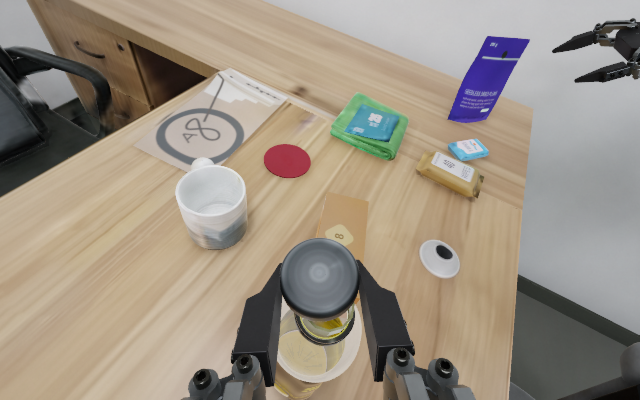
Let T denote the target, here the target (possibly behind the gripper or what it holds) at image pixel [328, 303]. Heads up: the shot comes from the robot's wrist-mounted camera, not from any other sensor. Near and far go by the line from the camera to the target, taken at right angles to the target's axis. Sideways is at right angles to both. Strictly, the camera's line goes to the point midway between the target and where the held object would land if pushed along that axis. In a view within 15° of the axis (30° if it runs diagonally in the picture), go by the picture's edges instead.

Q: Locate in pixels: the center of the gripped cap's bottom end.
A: [319, 280]

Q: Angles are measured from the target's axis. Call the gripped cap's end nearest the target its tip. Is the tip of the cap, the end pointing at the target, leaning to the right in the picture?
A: Yes

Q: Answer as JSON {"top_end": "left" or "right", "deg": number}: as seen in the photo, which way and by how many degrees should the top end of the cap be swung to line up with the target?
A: {"top_end": "right", "deg": 7}

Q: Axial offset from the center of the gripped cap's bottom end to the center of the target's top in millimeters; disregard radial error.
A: 42.5 mm

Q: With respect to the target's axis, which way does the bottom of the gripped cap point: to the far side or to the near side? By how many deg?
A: far side, 10°

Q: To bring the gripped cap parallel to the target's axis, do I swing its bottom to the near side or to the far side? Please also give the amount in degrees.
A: near side, 10°

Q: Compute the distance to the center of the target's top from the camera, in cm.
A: 20.4 cm

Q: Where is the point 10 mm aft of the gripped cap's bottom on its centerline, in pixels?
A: [319, 274]

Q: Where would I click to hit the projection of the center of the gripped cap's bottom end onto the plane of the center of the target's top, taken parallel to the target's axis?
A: [309, 307]

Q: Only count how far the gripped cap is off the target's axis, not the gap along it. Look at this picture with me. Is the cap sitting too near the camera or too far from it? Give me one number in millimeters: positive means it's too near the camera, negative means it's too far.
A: +8.2 mm

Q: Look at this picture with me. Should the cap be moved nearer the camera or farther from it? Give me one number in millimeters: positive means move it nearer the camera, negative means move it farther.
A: -8.2 mm

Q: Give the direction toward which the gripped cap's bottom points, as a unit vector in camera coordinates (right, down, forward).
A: [0.02, 0.53, 0.85]

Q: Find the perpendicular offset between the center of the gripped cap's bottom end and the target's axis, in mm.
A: 12.9 mm
